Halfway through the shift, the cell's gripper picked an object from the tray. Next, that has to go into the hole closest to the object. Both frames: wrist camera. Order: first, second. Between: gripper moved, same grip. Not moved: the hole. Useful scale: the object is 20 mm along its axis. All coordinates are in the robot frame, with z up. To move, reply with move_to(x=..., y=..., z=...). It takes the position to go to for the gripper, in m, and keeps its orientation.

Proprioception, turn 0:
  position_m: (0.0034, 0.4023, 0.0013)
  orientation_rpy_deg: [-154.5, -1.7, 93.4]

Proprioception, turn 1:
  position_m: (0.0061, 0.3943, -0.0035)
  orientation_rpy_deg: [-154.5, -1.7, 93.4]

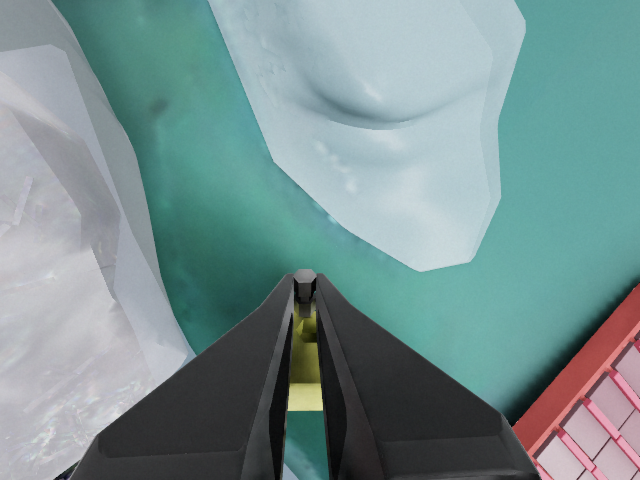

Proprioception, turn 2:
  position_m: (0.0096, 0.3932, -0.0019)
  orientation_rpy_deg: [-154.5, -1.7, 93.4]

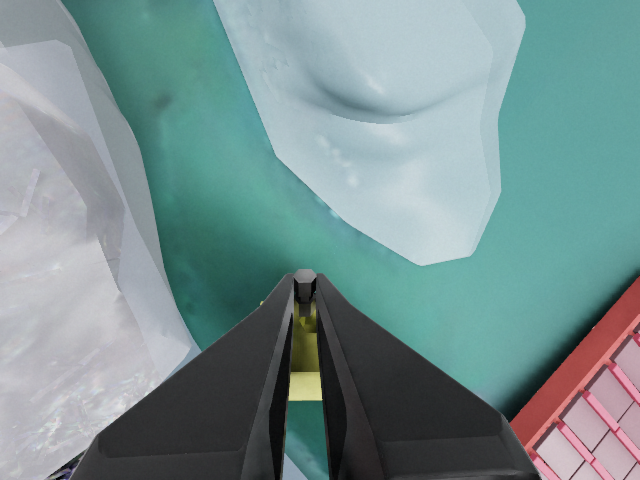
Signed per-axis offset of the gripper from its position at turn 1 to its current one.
(0.0035, -0.0011, 0.0016)
